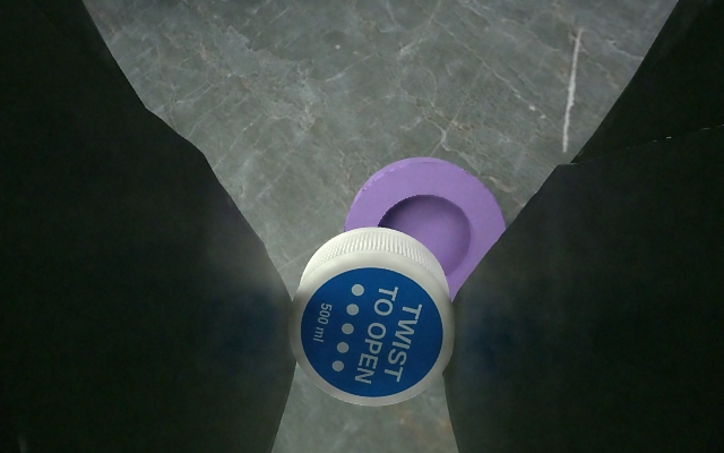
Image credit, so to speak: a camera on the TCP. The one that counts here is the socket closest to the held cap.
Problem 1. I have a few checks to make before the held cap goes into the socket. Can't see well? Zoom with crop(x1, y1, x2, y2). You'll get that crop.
crop(170, 60, 530, 420)
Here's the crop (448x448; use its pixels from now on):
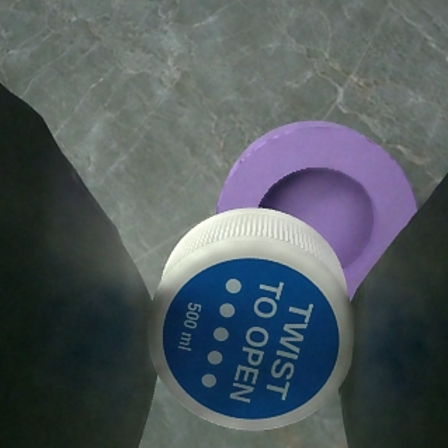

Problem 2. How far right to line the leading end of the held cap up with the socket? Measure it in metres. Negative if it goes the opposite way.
0.015

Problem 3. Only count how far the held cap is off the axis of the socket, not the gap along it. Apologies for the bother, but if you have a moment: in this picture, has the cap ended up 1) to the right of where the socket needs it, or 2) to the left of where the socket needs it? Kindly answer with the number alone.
2

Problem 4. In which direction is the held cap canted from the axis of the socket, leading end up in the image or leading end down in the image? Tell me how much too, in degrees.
2° up

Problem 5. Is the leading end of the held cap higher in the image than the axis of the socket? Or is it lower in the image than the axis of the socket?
Higher

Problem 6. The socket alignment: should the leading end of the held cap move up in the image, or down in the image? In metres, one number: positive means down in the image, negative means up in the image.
0.004

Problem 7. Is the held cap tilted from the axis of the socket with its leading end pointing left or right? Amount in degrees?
0°
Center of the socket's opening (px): (316, 229)
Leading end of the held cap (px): (253, 297)
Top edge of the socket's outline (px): (318, 167)
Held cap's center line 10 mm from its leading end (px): (251, 323)
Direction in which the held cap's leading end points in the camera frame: [0.05, -0.25, 0.97]
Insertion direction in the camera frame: [0.05, -0.22, 0.97]
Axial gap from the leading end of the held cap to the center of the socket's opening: 0.059 m
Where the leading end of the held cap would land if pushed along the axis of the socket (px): (259, 214)
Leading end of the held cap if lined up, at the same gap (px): (342, 321)
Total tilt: 2°
